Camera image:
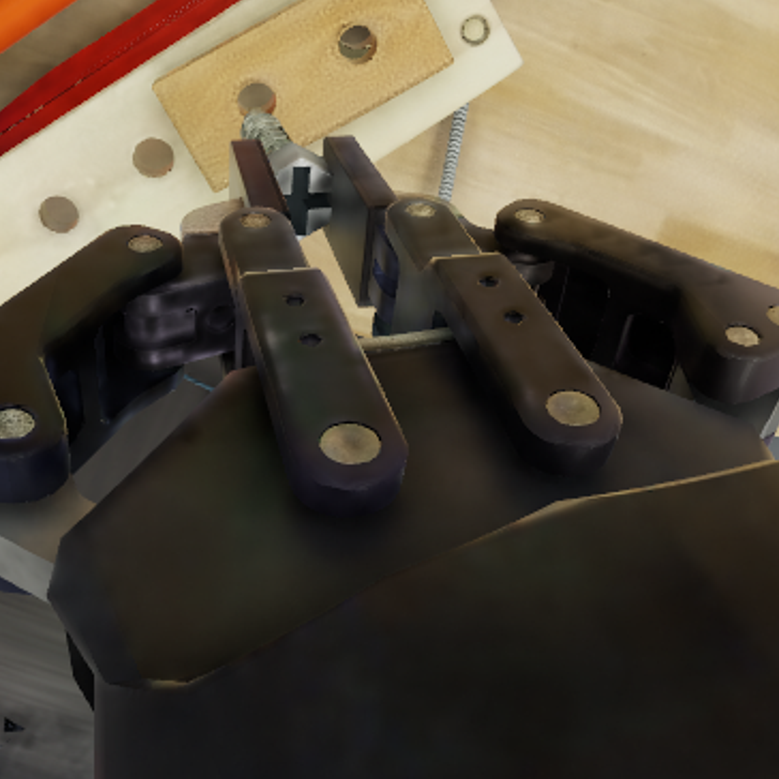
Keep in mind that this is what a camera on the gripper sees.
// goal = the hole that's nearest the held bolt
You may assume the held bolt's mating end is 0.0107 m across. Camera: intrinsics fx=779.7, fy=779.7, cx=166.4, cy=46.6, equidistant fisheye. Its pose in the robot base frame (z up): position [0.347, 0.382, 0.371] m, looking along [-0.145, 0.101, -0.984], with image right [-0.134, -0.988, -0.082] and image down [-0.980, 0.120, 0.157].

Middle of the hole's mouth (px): (256, 101)
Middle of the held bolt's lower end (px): (255, 121)
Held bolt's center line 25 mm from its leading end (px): (274, 155)
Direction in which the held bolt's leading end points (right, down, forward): [-0.08, -0.24, 0.97]

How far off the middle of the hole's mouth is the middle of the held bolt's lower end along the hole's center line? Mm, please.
Unclear from nearly end-on: about 20 to 45 mm. A look from the side would help.
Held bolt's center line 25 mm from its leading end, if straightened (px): (258, 147)
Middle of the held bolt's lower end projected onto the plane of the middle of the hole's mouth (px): (252, 93)

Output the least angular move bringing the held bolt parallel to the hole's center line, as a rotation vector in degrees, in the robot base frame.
[-8, 6, 0]

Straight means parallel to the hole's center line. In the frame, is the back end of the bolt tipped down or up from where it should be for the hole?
down

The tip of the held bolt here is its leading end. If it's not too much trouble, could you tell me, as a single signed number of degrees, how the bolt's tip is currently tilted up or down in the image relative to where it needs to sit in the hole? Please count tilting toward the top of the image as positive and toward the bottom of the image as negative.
+5°

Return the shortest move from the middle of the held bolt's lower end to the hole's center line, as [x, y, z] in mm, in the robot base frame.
[-2.8, -1.1, 0.0]

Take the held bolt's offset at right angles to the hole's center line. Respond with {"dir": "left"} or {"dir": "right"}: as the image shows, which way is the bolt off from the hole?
{"dir": "left"}

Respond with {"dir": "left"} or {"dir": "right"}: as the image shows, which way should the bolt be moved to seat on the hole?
{"dir": "right"}

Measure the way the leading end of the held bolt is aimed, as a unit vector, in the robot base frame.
[0.11, 0.14, -0.98]

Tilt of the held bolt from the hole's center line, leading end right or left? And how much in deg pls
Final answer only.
9 degrees left

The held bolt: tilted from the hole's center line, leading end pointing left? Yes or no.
Yes

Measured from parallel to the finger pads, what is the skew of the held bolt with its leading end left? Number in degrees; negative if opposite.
2

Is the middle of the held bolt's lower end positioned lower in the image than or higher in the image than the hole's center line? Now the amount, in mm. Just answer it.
2.6 mm higher

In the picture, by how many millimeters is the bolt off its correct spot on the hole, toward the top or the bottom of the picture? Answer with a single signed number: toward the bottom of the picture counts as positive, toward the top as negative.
-2.6 mm

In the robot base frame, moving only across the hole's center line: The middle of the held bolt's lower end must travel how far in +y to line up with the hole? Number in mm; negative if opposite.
-1.1
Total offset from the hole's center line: 3.0 mm
